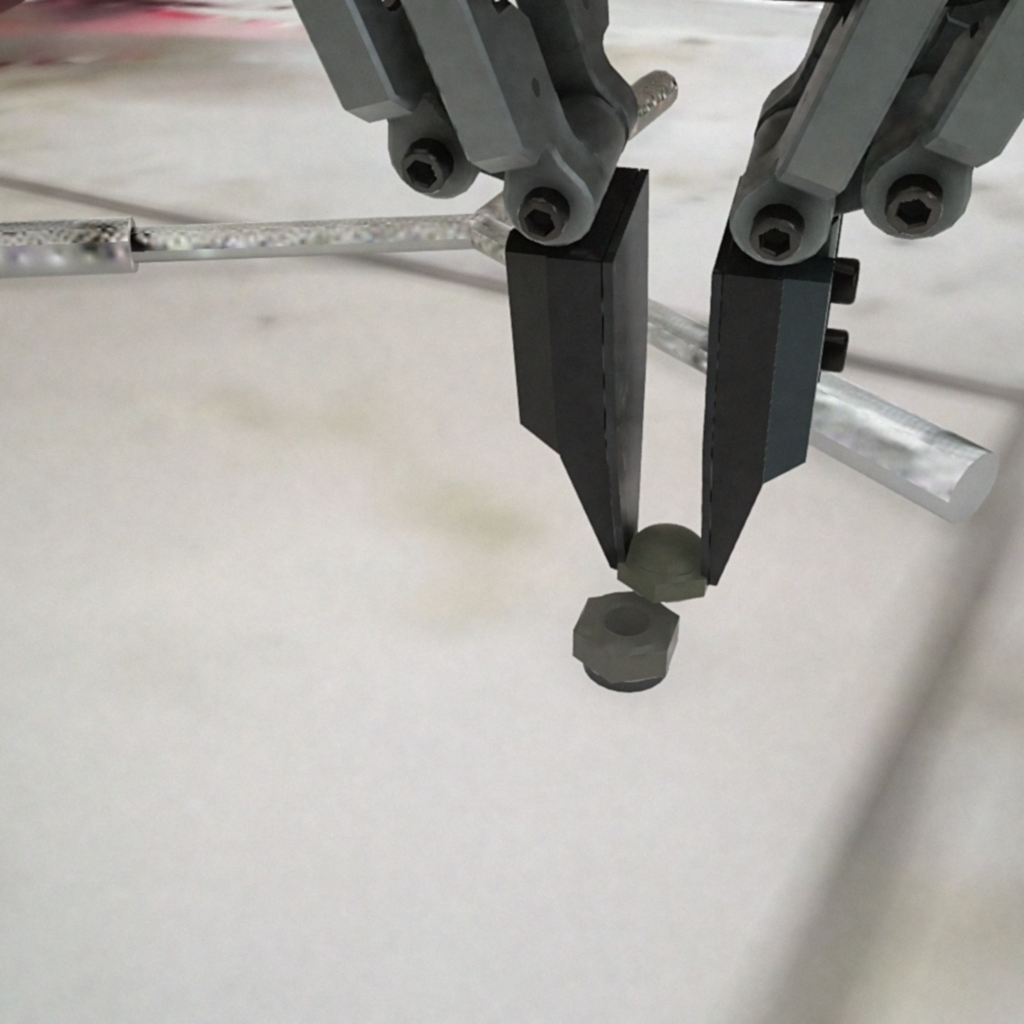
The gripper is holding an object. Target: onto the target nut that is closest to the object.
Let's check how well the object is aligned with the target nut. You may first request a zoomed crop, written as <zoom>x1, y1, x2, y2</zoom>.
<zoom>480, 400, 800, 720</zoom>
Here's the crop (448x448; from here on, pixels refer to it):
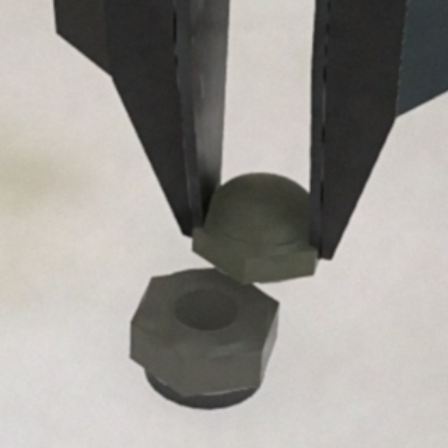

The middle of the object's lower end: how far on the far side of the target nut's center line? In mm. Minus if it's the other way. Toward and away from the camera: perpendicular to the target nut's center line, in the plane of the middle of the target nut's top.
6.5

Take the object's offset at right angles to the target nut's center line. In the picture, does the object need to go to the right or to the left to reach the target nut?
It needs to go to the left.

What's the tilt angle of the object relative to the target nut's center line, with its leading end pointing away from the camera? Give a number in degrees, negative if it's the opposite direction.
0
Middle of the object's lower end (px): (259, 248)
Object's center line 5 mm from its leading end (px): (263, 210)
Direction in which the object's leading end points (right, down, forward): [0.01, 0.83, 0.56]
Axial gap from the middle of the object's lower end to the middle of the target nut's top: 3.0 mm
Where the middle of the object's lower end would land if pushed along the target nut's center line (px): (258, 271)
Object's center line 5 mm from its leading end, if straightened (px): (262, 210)
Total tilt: 0°
